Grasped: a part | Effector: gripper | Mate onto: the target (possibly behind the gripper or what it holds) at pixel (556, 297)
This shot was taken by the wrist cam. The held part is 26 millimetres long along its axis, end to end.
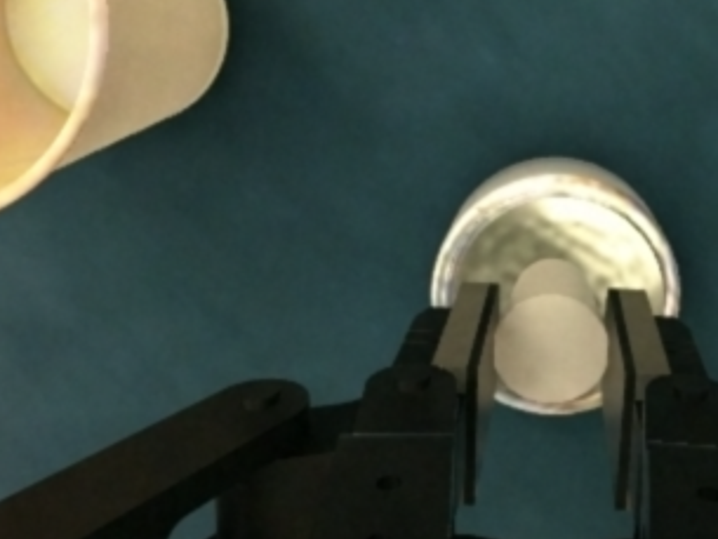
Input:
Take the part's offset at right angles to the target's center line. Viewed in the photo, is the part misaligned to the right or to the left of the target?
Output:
Left
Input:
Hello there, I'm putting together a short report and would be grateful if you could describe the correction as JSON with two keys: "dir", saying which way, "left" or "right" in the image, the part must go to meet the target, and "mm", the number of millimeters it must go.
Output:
{"dir": "right", "mm": 1}
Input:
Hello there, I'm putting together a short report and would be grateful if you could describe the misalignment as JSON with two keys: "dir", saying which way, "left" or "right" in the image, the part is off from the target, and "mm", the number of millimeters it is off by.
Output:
{"dir": "left", "mm": 1}
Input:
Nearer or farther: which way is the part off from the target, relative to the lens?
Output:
Nearer
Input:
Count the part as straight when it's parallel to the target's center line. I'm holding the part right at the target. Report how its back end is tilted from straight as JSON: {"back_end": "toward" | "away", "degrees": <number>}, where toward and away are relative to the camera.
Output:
{"back_end": "away", "degrees": 7}
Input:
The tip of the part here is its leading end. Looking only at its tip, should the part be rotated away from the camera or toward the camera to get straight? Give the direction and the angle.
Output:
Away from the camera, 7°
